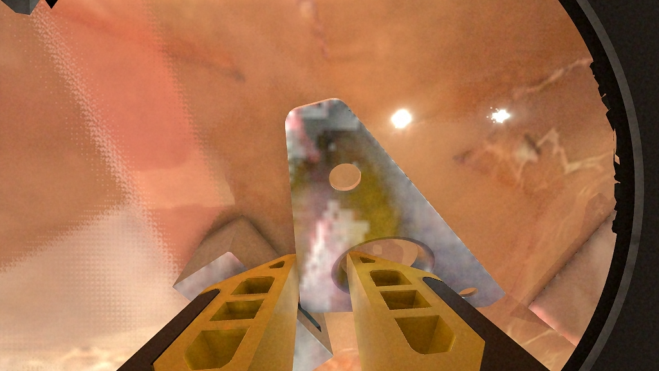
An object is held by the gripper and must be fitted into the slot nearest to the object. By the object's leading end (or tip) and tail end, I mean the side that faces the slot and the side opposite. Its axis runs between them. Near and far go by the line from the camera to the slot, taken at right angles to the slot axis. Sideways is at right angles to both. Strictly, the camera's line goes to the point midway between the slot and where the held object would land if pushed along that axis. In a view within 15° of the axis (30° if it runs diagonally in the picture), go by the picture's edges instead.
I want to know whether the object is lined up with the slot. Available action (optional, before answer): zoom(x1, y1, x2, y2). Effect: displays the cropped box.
zoom(270, 91, 550, 371)
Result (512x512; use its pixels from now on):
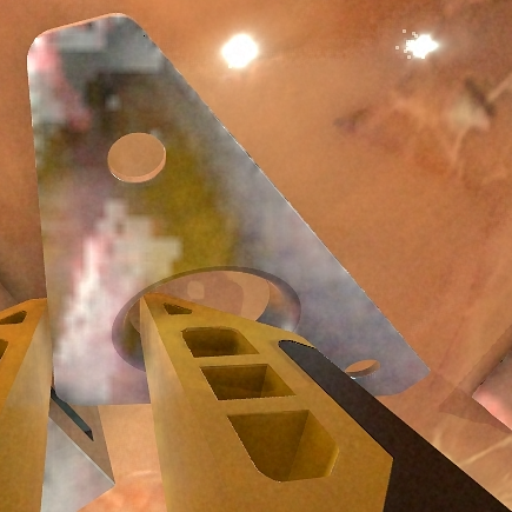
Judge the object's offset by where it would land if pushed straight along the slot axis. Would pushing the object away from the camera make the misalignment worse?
No
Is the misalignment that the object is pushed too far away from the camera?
No
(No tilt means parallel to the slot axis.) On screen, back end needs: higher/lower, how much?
Higher, 4°
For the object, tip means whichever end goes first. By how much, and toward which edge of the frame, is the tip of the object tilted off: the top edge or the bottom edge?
4° toward the top edge
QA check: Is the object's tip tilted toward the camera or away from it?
The tip is tilted 24° away from the camera.
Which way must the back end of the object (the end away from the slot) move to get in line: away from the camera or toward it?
Away from the camera
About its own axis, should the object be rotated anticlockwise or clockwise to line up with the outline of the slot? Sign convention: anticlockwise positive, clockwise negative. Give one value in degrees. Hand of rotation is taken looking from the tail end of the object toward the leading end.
-7
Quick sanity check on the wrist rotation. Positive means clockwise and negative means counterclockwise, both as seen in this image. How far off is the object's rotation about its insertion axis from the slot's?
-7°
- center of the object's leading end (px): (65, 399)
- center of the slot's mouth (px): (62, 403)
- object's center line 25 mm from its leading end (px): (132, 364)
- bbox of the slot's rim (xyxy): [28, 361, 94, 442]
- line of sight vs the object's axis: 47°
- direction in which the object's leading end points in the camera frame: [-0.73, 0.58, 0.36]
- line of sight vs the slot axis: 70°
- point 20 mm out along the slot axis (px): (119, 366)
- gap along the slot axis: 3 mm
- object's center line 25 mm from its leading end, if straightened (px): (140, 350)
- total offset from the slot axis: 5 mm
